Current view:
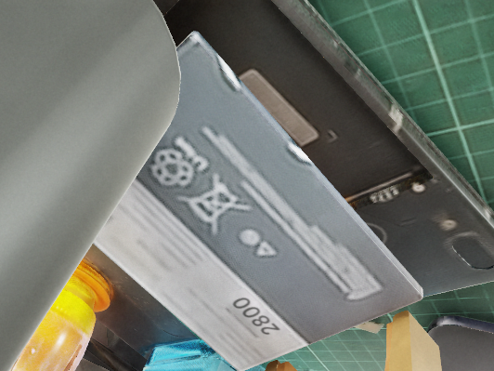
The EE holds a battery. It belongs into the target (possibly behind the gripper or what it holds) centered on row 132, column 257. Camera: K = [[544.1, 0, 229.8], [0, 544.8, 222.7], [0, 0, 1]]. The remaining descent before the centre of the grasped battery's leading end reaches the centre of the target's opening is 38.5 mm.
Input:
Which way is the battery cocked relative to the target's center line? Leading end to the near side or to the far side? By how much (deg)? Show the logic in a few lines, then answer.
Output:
If it were straight, the battery would be seen about 56° from end-on
It's seen about 42° from end-on
Its rear end leans 56 - 42 = 14° to the near side, so its leading end points to the far side
So: 14° to the far side

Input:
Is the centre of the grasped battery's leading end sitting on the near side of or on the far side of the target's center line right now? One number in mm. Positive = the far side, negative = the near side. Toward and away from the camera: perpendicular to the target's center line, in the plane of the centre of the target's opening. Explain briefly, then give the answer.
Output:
Leading end at (224, 232), target at (257, 132)
Gap along the axis ≈ 38.5 mm
Pushed straight in, it lands at (263, 126)
Its miss has a component of 7.6 px to the near side
Scale that way ≈ 2.58 px/mm
Offset = 7.6 / 2.58 = 2.9 mm
So: -2.9

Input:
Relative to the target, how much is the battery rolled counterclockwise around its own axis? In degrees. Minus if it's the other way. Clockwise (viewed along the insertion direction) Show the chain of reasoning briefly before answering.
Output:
Across its leading end, its midline runs from (105, 114) to (323, 330)
Matched to the target, that would run from (103, 115) to (324, 330)
So it's rolled about 1° clockwise
So: -1
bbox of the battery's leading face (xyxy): [35, 27, 425, 363]
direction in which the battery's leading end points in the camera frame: [0.24, -0.60, 0.76]
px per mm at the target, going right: 3.5
